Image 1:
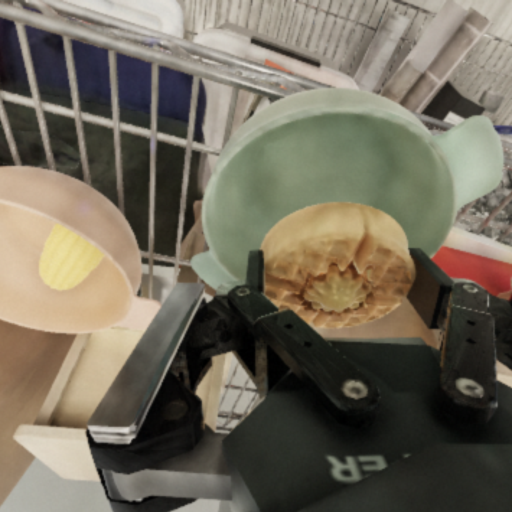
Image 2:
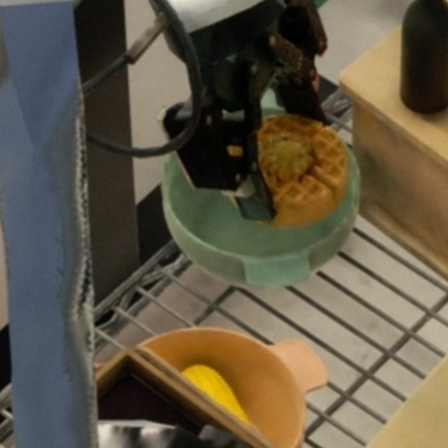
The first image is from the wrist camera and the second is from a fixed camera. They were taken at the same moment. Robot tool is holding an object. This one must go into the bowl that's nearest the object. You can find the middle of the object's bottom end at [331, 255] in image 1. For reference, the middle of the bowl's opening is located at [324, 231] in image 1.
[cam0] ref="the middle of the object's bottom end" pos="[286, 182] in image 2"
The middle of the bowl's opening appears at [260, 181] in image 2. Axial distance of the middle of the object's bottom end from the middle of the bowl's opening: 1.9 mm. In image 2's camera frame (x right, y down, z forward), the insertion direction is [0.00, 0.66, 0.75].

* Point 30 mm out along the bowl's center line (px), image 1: [330, 278]
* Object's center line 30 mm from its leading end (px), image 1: [337, 304]
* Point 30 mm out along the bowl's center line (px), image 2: [260, 149]
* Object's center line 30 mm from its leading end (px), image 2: [287, 149]
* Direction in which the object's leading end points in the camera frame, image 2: [-0.01, 0.66, 0.75]
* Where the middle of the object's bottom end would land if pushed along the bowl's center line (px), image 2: [286, 184]
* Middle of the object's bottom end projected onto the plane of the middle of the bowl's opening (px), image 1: [330, 253]
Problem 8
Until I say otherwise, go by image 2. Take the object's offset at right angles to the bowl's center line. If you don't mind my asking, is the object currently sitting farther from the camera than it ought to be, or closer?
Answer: closer
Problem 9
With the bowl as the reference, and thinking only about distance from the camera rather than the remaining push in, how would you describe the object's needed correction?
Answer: Further from the camera
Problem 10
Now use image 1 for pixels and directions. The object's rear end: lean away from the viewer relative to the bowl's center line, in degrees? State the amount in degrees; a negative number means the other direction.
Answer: 0.8
